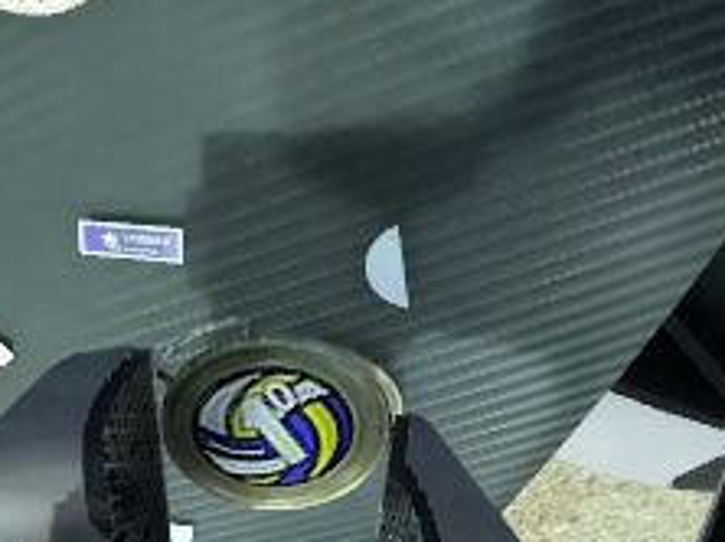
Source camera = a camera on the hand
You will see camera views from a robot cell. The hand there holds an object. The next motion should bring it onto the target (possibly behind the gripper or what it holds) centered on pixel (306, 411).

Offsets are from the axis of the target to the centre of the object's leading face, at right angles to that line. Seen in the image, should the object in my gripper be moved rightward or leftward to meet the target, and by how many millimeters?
Rightward, 7.2 mm
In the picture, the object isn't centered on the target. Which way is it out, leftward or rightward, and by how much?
Leftward, 7.2 mm
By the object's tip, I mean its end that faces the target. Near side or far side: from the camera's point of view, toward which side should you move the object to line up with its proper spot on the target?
Far side
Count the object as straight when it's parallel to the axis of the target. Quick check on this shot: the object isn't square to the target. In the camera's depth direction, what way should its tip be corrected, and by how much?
Toward the camera, 5°
